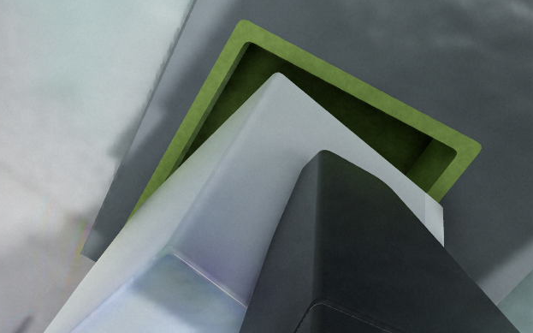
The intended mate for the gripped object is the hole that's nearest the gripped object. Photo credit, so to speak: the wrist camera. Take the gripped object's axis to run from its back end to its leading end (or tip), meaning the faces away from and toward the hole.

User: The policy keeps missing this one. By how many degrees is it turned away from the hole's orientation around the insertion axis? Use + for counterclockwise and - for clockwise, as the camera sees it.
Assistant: -12°
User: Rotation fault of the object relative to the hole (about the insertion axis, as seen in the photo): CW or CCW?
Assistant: CW
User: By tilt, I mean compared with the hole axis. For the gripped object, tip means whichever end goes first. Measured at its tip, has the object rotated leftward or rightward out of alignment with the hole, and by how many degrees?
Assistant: Rightward, 2°
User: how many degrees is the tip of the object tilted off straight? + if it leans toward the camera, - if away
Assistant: +5°
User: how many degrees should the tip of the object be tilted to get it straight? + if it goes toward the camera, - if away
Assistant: -5°
